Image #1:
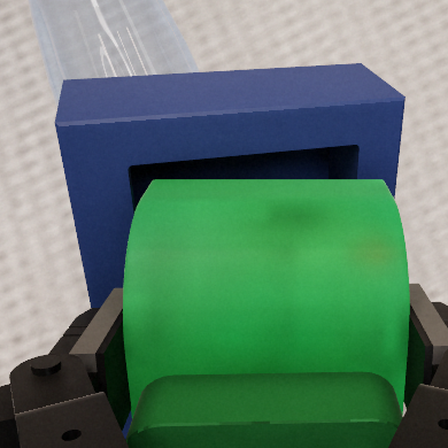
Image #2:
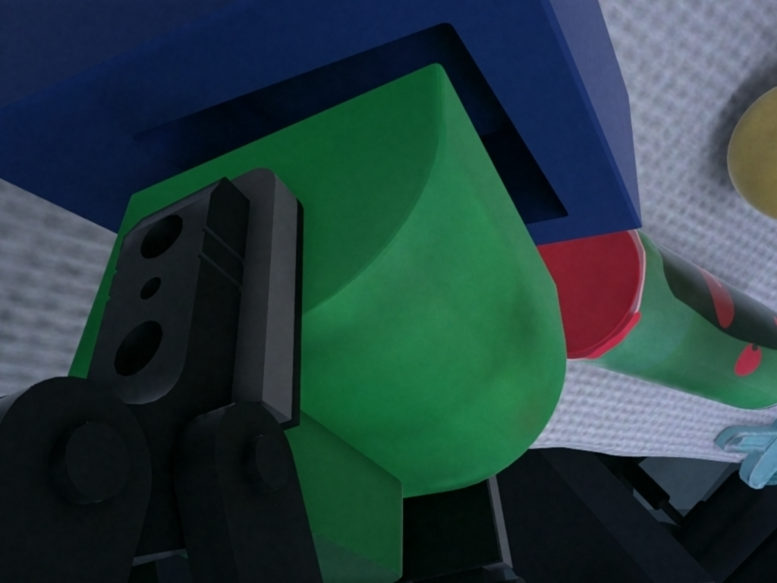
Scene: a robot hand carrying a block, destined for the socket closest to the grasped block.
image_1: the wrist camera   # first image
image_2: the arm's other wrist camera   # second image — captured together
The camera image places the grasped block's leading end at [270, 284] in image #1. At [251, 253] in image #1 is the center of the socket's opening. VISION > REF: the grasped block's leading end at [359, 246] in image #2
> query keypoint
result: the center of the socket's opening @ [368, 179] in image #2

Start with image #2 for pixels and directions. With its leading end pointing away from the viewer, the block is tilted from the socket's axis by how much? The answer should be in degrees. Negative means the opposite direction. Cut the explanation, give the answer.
16

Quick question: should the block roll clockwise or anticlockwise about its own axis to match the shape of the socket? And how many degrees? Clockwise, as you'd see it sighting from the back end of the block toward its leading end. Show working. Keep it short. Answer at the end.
Across its leading end, its midline runs from [235, 287] to [509, 196]
Matched to the socket, that would run from [237, 288] to [508, 194]
So it's rolled about 1° clockwise
Answer: 1 degree anticlockwise

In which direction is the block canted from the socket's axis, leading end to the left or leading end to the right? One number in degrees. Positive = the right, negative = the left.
0

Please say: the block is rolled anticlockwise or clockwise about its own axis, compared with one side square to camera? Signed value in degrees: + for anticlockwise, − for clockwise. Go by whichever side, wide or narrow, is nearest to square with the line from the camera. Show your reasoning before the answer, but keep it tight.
Across its leading end, its midline runs from [235, 287] to [509, 196]
Square to the camera, that would run from [201, 236] to [514, 255]
So it's rolled about 32° anticlockwise
Answer: 32

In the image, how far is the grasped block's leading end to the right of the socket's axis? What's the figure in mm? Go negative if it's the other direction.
-0.8

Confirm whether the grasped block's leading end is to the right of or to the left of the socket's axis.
Left

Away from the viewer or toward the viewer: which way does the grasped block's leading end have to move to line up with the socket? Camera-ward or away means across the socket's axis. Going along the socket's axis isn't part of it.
Toward

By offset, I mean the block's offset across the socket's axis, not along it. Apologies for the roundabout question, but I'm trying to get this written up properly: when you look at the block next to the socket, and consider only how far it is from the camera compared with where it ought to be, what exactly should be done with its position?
Move it closer to the camera

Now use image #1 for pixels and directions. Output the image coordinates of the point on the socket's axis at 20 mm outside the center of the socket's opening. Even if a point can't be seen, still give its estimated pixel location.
[266, 292]

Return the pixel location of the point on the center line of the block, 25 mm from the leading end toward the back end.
[269, 330]

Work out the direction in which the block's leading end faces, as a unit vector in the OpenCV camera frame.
[-0.05, -0.36, 0.93]

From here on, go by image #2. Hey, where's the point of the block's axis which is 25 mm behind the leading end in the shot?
[353, 355]

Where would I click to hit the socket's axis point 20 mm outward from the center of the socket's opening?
[362, 272]

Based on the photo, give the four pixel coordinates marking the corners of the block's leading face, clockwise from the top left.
[128, 196], [439, 60], [557, 288], [313, 353]

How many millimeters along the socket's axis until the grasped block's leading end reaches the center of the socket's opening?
13.0 mm

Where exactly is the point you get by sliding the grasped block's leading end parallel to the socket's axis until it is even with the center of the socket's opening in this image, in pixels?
[363, 188]

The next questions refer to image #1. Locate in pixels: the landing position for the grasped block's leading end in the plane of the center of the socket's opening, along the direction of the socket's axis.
[260, 259]

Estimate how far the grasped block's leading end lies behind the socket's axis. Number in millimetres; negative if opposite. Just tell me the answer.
3.2

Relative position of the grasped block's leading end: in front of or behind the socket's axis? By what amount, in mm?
3.2 mm behind
